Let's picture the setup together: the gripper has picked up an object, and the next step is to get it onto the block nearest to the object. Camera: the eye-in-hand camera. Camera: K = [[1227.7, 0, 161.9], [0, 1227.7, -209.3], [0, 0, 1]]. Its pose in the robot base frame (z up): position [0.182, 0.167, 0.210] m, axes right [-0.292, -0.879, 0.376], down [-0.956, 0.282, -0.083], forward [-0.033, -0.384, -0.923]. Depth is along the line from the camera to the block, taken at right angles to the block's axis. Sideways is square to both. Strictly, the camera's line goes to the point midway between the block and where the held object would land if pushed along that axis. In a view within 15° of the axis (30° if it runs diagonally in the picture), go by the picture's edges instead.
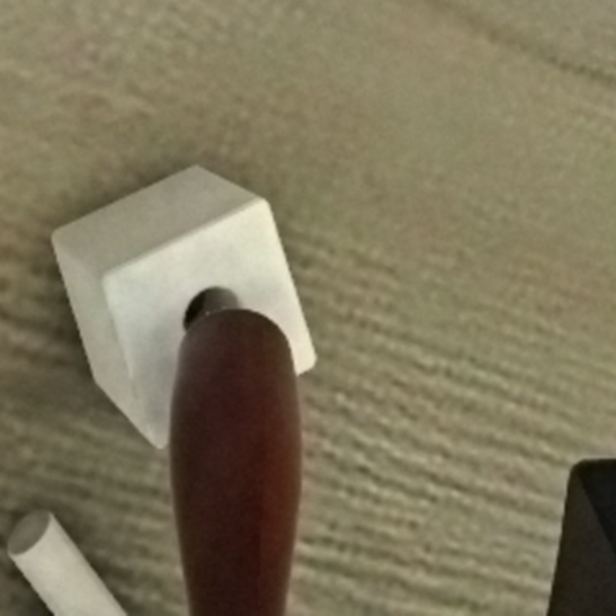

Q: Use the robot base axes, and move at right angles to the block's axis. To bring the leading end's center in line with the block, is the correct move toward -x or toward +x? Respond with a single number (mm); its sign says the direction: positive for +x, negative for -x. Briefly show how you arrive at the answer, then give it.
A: Move toward the bottom of the picture ≈ -2.0 mm, along [-0.54, 0.84, 0.00]
Move further from the camera ≈ -1.6 mm, along [-0.84, -0.54, 0.00]
x: -2.0 × -0.54 + -1.6 × -0.84 = 2.4 mm
Answer: 2.4
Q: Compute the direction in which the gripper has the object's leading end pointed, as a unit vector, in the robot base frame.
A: [0.15, -0.46, -0.88]
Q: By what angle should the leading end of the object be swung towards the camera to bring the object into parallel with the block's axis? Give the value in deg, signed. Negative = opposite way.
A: 7
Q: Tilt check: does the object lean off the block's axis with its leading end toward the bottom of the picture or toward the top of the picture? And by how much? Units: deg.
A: Up, 28°
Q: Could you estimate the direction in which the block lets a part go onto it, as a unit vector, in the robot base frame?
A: [0.00, 0.00, -1.00]
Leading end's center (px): (234, 356)
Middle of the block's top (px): (214, 322)
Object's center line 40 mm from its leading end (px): (244, 575)
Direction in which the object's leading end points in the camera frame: [0.03, -0.20, 0.98]
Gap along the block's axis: 7.3 mm
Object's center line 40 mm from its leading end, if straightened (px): (376, 469)
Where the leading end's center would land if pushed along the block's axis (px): (214, 340)
